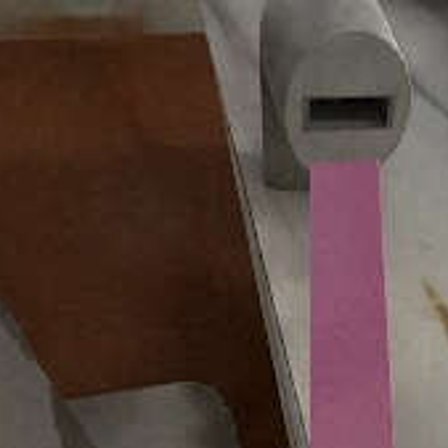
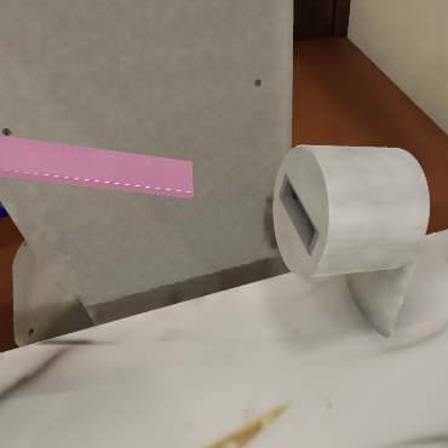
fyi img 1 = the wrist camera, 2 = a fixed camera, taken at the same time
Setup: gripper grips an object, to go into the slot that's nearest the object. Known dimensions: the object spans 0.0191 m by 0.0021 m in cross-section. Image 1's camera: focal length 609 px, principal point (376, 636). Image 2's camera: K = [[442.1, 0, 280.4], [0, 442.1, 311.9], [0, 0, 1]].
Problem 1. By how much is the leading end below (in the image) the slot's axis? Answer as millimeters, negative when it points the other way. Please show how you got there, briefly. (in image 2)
Leading end at (193, 179), slot at (297, 213)
Gap along the axis ≈ 31.7 mm
Pushed straight in, it lands at (291, 179)
Its miss has a component of 34.6 px toward the top of the picture
Scale that way ≈ 3.24 px/mm
Offset = 34.6 / 3.24 = 10.7 mm
Final answer: -10.7
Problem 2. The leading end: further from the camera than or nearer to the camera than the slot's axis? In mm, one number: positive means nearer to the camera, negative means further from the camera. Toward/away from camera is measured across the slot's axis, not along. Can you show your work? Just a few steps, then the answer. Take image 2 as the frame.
Image 2: leading end at (193, 179), slot at (297, 213)
Image 1: leading end at (344, 163), slot at (348, 113)
Let g be the gap along the axis, d the offset away from image 2's camera, and s the offset downward in image 2
s ≈ -10.7 mm
In image 2 it looks 30.2 mm out along the axis: 0.9 g + 0.44 d + 0.02 s = 30.2
In image 1 it looks -6.0 mm across the axis (right is positive): -0.98 d + 0.17 s = -6.0
Solving: g = 31.7 mm, d = 4.3 mm
Final answer: -4.3
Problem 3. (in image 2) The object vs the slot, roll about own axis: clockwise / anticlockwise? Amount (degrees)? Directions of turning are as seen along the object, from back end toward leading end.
anticlockwise, 8°
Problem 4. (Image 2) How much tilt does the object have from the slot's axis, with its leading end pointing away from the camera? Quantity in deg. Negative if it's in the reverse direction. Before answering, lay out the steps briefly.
If it were straight, the object would be seen about 77° from end-on
It's seen about 88° from end-on
Its back end leans 88 - 77 = 11° further from the camera, so its leading end points nearer to the camera
Final answer: -11
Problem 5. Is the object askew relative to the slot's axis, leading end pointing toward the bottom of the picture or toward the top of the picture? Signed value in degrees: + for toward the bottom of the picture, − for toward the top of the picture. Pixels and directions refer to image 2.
8
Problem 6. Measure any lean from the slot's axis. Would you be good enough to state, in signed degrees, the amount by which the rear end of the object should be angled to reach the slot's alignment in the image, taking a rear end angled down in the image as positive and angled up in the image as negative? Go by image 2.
+8°
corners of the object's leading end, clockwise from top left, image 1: (309, 161), (378, 158), (378, 166), (310, 169)
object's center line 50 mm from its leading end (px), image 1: (348, 298)
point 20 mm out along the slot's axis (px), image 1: (365, 156)
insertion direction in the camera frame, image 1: [-0.26, -0.91, 0.32]
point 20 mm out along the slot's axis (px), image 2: (237, 215)
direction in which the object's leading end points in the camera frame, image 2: [0.97, 0.06, 0.24]
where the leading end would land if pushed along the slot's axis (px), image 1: (317, 92)
